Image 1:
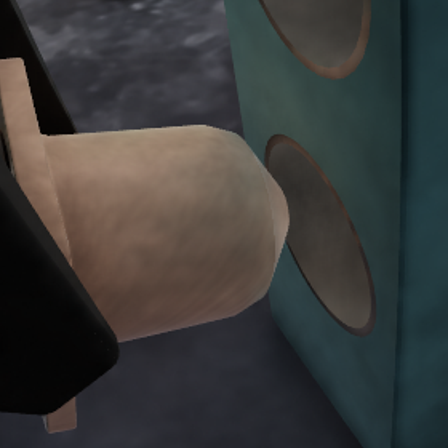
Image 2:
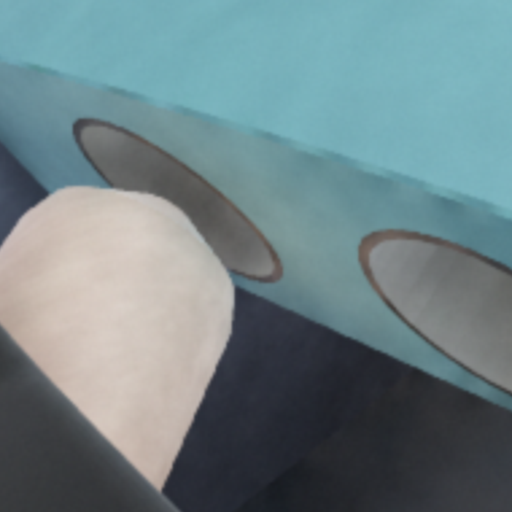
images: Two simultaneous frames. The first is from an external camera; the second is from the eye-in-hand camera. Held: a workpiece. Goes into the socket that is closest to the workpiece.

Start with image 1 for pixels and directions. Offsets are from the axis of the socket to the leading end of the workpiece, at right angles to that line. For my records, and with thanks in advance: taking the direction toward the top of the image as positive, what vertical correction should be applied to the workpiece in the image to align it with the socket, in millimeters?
-6.6 mm

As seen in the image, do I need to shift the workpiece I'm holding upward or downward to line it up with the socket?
downward

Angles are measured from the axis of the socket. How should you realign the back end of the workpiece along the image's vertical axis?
Tilt it down

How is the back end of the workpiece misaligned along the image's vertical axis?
Tilted up

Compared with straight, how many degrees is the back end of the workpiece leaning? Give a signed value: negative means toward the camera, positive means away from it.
-8°

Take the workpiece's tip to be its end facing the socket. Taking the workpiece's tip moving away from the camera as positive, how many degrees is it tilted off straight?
8°

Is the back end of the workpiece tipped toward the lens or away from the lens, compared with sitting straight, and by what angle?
Toward the lens, 8°
